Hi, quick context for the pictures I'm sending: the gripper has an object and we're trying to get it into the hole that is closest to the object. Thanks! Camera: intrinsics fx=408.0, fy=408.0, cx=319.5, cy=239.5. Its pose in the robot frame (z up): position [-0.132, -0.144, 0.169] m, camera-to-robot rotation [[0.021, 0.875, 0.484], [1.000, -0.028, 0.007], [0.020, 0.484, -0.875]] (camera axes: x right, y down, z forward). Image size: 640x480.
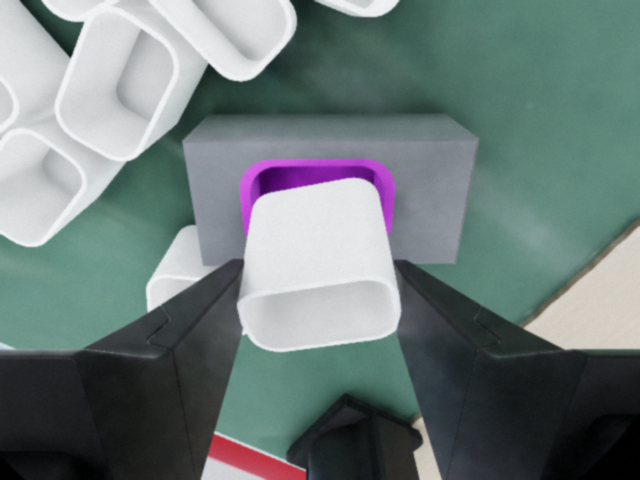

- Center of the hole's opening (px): (317, 209)
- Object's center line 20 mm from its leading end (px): (318, 258)
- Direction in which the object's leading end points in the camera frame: [-0.02, -0.68, 0.73]
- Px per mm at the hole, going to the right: 2.8
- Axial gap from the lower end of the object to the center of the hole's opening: 5.7 mm
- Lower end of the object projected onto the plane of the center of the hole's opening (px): (317, 209)
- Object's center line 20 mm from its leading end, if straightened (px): (319, 245)
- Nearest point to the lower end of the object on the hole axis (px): (317, 216)

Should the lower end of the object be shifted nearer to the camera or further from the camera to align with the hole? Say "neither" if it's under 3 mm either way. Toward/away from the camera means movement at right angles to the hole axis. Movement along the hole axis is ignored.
neither

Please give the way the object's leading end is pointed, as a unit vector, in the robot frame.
[-0.24, 0.01, -0.97]

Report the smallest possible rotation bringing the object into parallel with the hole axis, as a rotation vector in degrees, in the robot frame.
[0, -14, 0]

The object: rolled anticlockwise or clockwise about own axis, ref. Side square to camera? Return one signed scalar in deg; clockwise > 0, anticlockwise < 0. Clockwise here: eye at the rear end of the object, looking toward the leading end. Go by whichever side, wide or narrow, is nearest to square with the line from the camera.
-11.3

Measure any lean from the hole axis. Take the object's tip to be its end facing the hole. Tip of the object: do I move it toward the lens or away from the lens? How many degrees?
Away from the lens, 13.9°

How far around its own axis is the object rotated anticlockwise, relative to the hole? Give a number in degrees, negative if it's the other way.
12.2

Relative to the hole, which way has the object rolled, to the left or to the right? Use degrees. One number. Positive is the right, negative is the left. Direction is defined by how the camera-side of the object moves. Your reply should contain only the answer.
-12.2

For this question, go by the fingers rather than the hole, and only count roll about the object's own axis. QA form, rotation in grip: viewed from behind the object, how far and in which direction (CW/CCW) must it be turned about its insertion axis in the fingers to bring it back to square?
13.2° CW

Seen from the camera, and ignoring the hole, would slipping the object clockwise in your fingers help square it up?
Yes
